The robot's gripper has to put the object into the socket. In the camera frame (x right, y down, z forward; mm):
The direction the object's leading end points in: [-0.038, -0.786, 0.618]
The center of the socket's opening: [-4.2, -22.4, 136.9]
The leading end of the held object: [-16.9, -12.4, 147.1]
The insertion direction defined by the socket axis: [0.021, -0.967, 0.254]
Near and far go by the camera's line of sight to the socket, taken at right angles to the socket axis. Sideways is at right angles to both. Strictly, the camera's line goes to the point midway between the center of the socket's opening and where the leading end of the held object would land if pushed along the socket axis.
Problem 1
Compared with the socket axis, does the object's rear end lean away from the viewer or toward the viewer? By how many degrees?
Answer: toward, 24°
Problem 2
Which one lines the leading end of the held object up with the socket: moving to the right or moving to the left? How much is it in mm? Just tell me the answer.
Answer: right, 11.5 mm
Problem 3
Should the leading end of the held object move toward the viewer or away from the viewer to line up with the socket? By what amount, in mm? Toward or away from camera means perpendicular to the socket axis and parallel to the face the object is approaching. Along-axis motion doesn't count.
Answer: toward, 13.5 mm
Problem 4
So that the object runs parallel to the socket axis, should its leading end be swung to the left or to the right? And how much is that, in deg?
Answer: right, 1°
